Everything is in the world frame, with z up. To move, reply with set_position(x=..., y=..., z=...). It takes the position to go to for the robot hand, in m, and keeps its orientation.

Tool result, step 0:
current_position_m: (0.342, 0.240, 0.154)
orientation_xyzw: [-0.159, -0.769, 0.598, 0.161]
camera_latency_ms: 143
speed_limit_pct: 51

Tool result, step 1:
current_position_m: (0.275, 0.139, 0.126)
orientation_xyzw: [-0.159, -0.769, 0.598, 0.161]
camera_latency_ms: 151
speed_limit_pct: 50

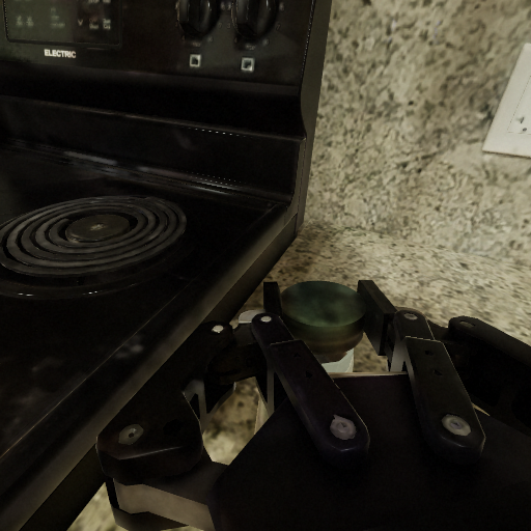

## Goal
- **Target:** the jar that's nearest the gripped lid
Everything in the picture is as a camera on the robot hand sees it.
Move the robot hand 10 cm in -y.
set_position(x=0.275, y=0.039, z=0.126)
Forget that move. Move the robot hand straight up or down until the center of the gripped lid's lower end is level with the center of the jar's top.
set_position(x=0.275, y=0.139, z=0.121)
